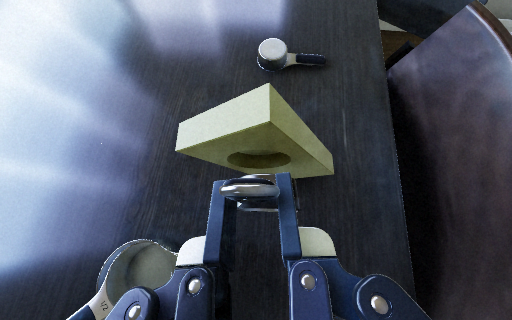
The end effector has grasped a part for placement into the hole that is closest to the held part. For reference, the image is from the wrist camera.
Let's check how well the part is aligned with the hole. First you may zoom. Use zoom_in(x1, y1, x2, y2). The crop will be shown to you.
zoom_in(200, 100, 330, 230)
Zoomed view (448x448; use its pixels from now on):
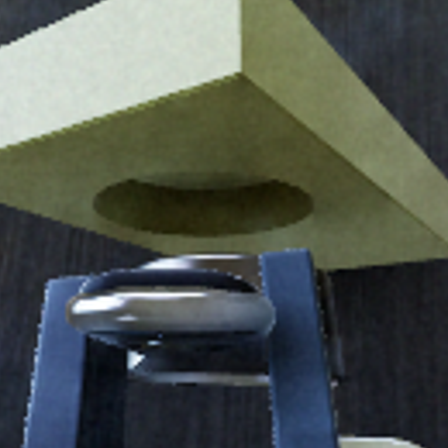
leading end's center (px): [223, 275]
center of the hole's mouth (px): [203, 209]
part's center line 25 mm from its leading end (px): [222, 370]
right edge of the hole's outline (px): [313, 209]
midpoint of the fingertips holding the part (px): [187, 300]
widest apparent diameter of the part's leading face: 210 px
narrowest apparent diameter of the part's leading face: 44 px
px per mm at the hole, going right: 3.5
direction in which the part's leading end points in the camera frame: [0.02, -0.95, 0.31]
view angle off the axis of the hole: 73°
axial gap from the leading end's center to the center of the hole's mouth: 20.0 mm
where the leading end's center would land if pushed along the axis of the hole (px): [222, 206]
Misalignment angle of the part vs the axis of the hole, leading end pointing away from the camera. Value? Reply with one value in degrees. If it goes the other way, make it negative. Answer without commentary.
+1
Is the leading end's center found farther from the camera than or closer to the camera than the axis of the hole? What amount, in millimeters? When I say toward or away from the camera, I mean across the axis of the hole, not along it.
Can't tell exactly from this view: probably between 15.0 mm closer and 1.0 mm closer. A closer look or another angle would help.
